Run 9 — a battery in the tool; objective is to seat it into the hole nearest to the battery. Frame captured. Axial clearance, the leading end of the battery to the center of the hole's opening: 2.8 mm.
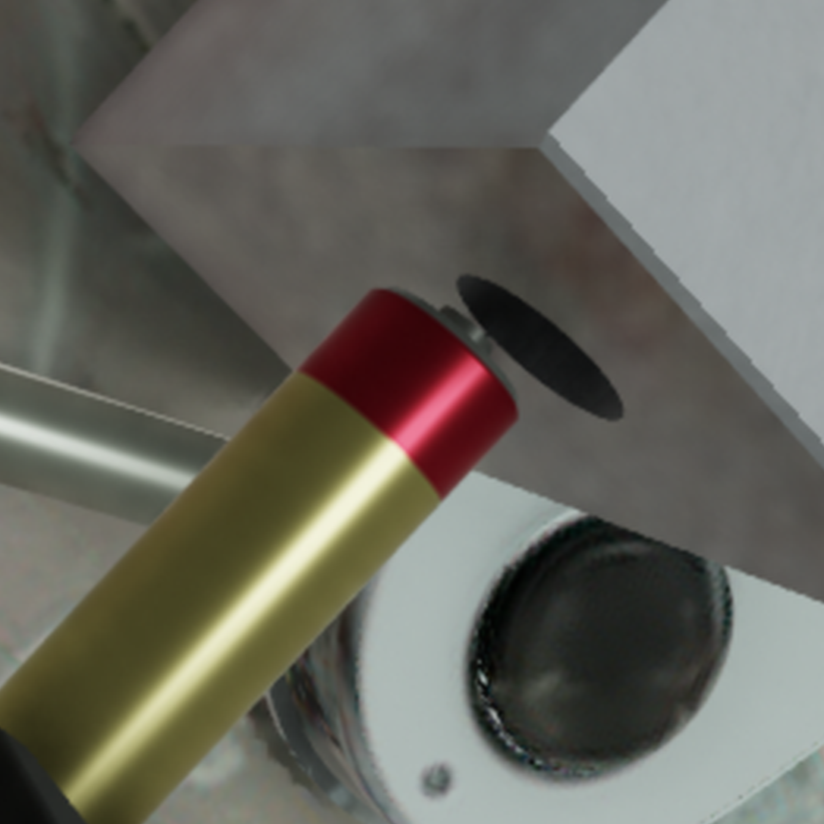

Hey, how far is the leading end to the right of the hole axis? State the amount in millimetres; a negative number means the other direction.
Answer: -3.5
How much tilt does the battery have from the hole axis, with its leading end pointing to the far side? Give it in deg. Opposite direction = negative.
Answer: -1
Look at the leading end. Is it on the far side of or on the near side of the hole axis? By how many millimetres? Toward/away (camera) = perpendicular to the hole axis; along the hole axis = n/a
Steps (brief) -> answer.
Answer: Leading end at [467, 328], hole at [538, 348]
Gap along the axis ≈ 2.8 mm
Pushed straight in, it lands at [504, 288]
Its miss has a component of 22.3 px to the near side
Scale that way ≈ 4.82 px/mm
Offset = 22.3 / 4.82 = 4.6 mm
=> Near side, 4.6 mm
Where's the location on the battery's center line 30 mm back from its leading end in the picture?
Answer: [76, 750]
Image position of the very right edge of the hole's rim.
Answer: [621, 419]
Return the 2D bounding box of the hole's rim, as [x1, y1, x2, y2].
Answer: [456, 274, 623, 420]
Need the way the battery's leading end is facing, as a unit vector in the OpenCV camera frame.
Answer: [0.68, -0.73, -0.01]
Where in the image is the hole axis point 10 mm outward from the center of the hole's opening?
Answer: [414, 483]
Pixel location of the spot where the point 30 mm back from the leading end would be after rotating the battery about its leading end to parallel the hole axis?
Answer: [78, 753]
